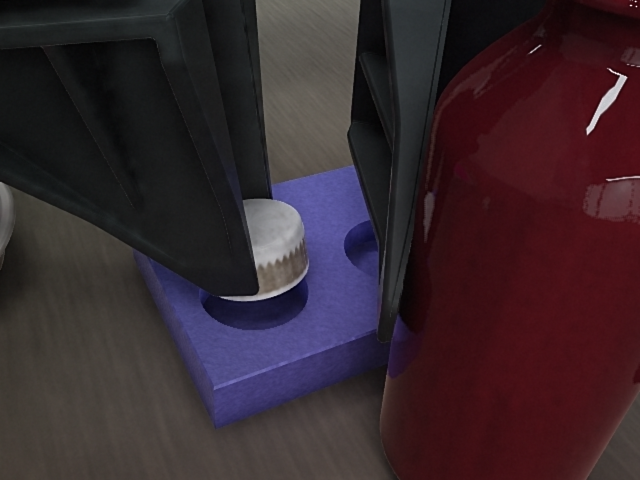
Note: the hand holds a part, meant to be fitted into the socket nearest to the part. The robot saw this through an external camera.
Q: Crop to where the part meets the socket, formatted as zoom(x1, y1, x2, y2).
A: zoom(170, 180, 360, 370)
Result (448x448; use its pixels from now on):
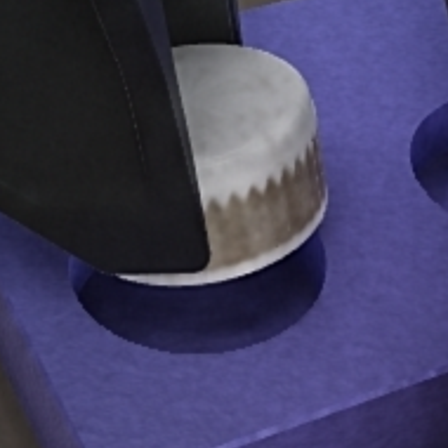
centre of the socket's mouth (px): [198, 260]
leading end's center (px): [201, 210]
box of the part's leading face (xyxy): [75, 141, 327, 287]
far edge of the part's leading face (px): [204, 143]
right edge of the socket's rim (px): [326, 259]
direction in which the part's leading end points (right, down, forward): [0.09, 0.84, 0.53]
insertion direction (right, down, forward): [-0.06, 0.78, 0.63]
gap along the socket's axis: 6 mm
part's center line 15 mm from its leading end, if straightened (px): [202, 111]
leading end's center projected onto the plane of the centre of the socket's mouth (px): [201, 246]
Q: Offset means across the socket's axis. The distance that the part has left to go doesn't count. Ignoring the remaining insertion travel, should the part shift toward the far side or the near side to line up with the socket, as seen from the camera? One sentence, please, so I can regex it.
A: It should shift toward the near side.
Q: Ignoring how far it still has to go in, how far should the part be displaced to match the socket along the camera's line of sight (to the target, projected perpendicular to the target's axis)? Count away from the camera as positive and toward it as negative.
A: -2 mm
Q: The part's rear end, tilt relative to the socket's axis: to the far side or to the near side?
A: far side
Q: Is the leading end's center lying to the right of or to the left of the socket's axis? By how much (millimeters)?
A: 0 mm
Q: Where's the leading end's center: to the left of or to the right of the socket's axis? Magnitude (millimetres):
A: 0 mm
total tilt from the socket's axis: 11 deg
